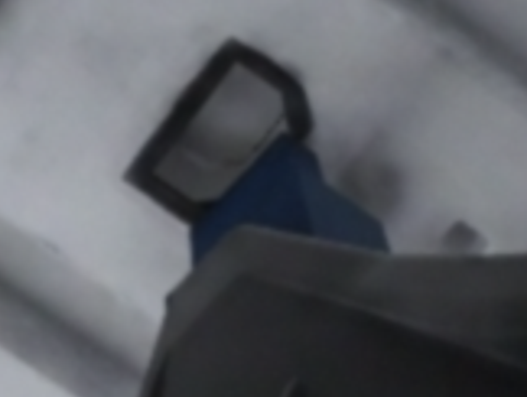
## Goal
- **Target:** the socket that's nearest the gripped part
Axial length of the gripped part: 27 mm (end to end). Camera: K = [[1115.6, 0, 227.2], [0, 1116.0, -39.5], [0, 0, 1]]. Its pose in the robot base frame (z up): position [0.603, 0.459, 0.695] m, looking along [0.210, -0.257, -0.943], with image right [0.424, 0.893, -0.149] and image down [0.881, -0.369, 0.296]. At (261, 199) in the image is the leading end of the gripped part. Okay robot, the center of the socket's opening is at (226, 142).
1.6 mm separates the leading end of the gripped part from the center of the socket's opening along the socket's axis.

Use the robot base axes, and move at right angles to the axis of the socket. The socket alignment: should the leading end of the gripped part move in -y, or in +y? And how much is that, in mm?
1.3 mm -y
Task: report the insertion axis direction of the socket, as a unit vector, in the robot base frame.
[0.00, 0.00, -1.00]
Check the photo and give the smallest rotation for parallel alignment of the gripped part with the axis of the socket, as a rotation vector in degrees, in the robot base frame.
[10, -9, 0]
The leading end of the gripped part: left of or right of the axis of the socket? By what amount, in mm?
5.5 mm right
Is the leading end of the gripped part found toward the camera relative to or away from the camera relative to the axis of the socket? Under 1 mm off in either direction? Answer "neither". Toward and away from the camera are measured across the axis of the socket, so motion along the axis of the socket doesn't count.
Away
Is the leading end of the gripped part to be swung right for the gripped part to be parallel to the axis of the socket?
Yes
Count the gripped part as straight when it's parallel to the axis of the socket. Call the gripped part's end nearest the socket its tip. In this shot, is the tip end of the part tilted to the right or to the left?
It's tilted to the left.
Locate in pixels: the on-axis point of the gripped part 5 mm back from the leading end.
(265, 224)
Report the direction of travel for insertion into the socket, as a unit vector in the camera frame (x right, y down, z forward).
[0.15, -0.30, 0.94]
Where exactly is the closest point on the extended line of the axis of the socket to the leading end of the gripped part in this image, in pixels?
(224, 149)
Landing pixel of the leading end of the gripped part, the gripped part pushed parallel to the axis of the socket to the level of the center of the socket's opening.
(263, 192)
